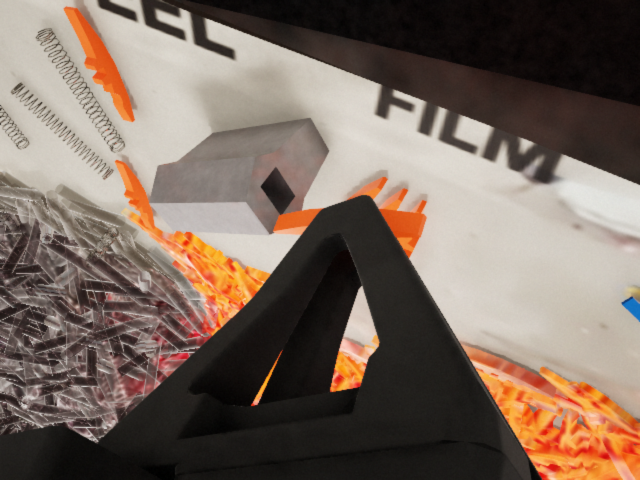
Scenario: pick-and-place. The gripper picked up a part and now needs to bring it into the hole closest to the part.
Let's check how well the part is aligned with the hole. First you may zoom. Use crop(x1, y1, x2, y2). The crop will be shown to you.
crop(140, 80, 360, 300)
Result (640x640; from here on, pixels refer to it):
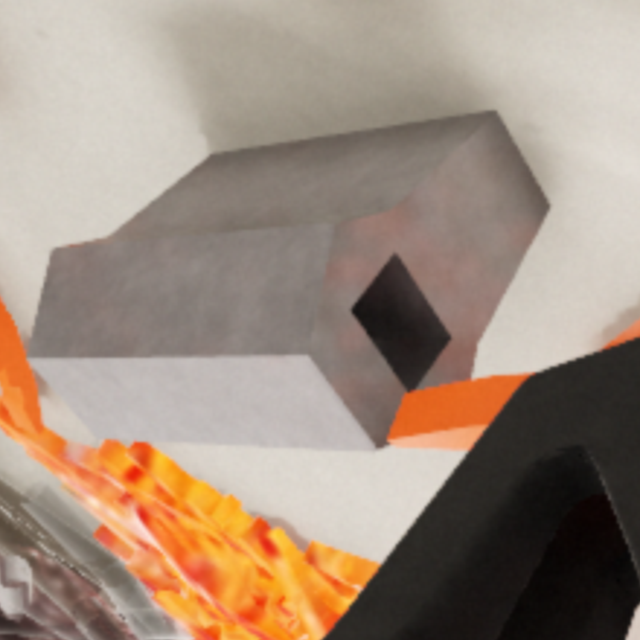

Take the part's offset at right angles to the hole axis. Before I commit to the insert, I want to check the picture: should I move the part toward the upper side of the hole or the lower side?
Move it toward the upper side in the picture.

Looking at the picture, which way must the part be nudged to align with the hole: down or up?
Up

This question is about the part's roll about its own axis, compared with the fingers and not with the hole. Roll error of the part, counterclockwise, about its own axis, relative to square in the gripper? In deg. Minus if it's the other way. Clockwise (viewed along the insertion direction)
12

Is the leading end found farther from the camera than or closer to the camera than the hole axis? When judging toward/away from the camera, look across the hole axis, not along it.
Closer

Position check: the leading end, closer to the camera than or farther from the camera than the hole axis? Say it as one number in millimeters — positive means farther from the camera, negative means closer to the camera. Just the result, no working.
-6

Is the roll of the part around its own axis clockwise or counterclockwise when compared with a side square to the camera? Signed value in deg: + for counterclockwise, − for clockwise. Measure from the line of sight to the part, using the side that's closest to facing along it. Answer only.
-29

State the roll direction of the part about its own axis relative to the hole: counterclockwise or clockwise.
Counterclockwise

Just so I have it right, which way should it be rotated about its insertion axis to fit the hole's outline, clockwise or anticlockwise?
Clockwise
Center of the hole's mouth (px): (402, 324)
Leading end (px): (399, 419)
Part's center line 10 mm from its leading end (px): (473, 420)
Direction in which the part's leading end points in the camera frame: [-0.76, -0.03, 0.65]
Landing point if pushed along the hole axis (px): (360, 418)
